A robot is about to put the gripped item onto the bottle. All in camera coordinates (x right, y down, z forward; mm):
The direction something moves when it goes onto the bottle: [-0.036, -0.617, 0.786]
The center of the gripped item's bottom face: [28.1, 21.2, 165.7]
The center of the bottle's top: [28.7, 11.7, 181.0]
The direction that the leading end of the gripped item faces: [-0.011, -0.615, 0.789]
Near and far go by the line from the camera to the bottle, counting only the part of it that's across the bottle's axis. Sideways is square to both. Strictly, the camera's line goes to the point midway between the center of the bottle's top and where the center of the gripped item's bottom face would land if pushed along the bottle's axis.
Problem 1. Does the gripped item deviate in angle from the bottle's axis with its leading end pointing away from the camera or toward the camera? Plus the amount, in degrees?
Away, 1°

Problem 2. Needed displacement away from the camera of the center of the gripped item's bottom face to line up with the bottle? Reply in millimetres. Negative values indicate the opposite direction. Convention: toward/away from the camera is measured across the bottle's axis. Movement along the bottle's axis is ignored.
2.2

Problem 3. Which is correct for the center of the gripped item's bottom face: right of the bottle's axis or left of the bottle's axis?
Left

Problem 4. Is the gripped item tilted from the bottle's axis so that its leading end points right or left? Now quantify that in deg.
Right, 1°
